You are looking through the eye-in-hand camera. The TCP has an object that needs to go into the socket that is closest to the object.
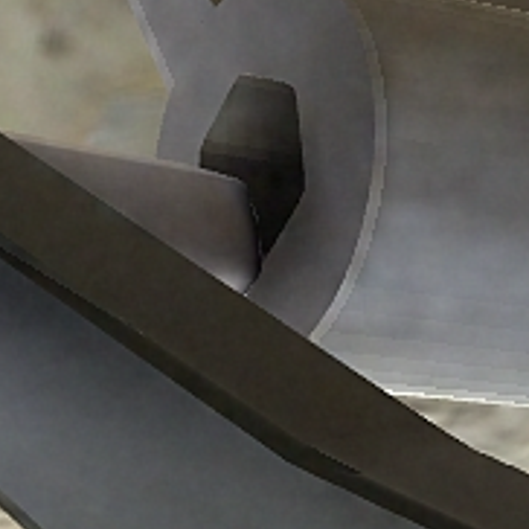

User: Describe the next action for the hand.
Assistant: Swing the object's back end 23 degrees to the far side, pivoting on its leading end. Shift the object 5.4 mm toward the top of the picture and 2.0 mm to the far side. Then push it straight in.
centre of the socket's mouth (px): [248, 169]
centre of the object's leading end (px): [200, 247]
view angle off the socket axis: 59 degrees
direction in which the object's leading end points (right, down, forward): [0.73, 0.12, 0.67]
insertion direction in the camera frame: [0.93, 0.14, 0.33]
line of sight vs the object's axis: 38 degrees
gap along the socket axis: 3.8 mm
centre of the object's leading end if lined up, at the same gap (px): [197, 161]
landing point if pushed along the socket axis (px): [252, 254]
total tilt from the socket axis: 23 degrees
